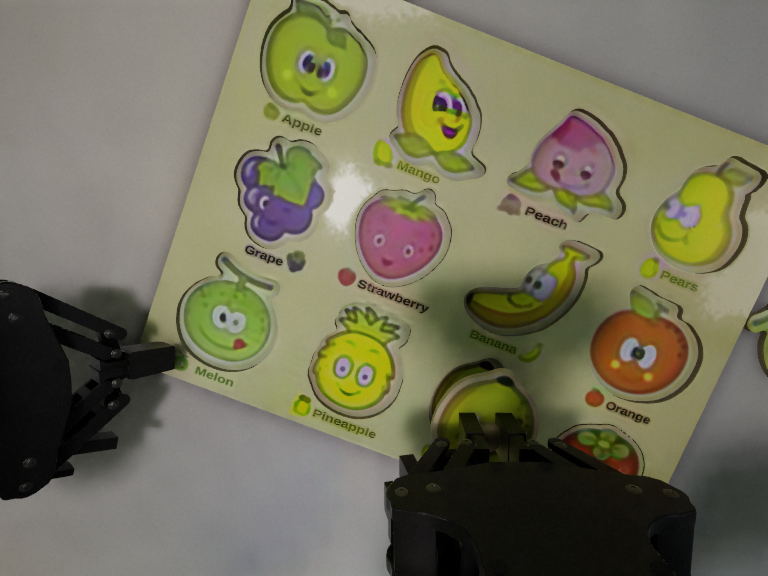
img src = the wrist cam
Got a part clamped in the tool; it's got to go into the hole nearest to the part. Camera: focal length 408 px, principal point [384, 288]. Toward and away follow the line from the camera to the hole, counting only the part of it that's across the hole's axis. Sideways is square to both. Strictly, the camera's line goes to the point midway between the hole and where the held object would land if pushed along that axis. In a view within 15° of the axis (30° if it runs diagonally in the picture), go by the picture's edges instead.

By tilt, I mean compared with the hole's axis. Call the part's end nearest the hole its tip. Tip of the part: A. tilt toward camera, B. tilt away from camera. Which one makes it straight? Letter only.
B
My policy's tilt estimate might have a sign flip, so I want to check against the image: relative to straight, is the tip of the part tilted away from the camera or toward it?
The tip is tilted toward the camera.
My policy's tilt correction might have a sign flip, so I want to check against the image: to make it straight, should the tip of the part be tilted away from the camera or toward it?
The tip should be tilted away from the camera.
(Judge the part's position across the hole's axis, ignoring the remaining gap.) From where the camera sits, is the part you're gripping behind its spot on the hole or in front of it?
In front
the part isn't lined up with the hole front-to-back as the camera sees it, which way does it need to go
back, away from the camera
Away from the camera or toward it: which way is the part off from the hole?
toward
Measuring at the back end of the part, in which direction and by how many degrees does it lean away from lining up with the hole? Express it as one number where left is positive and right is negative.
+3°
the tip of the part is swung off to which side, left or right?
right
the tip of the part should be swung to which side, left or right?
left
